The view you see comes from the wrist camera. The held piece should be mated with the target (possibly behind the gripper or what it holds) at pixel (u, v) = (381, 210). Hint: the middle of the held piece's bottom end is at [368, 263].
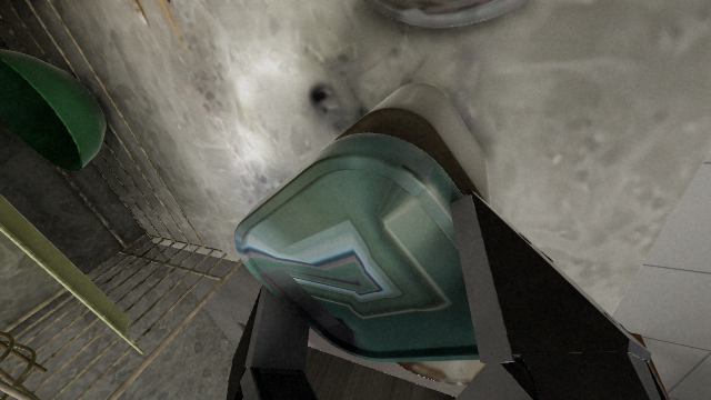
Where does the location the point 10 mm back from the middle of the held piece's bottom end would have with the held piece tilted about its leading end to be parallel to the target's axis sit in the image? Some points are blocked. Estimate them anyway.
[359, 281]

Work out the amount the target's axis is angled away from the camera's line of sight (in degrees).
41

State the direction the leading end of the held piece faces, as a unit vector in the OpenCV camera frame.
[0.36, -0.56, 0.75]

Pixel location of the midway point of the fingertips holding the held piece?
[358, 217]

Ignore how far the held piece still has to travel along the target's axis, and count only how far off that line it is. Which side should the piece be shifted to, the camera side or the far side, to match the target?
The far side, 4.6 mm.

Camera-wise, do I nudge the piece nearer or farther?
farther

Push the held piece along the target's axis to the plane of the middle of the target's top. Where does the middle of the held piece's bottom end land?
[392, 208]

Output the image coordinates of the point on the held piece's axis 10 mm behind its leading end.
[359, 281]

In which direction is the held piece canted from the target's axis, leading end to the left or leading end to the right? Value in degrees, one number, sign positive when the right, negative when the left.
0

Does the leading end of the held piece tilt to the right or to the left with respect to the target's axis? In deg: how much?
0°

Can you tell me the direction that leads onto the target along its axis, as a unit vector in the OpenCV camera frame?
[0.37, -0.56, 0.74]

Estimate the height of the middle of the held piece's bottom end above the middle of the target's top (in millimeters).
39.3

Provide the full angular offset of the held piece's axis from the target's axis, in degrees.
0
